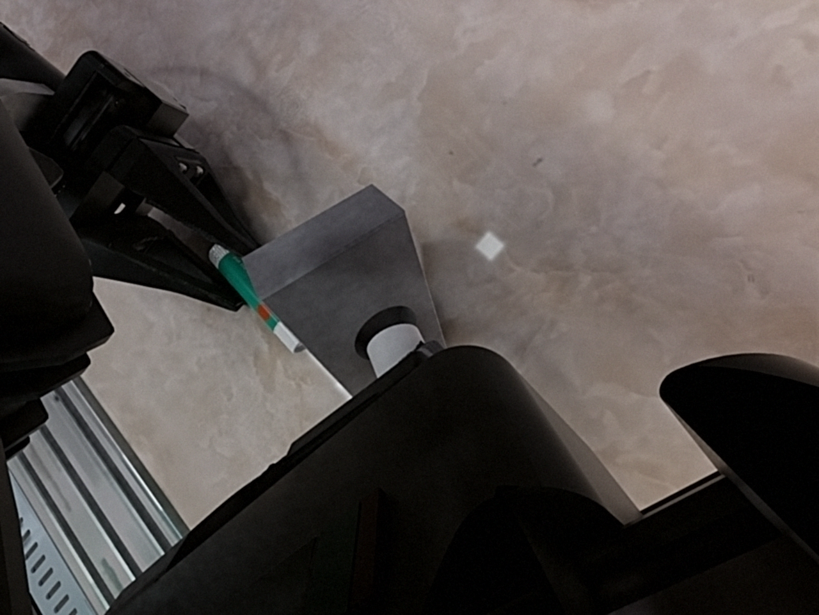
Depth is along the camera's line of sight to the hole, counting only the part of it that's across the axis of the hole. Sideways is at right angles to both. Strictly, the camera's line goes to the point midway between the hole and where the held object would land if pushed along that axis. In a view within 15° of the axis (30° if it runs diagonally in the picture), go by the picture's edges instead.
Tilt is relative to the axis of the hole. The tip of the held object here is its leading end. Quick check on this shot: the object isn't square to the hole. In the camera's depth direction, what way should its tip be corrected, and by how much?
Away from the camera, 4°

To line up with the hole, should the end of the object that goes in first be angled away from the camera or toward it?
away

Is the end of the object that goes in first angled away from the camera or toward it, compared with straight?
toward

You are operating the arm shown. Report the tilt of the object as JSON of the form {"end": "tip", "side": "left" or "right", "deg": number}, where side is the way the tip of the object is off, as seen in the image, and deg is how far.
{"end": "tip", "side": "right", "deg": 11}

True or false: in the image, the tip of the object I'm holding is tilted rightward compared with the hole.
True

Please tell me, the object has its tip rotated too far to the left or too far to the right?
Too far to the right.
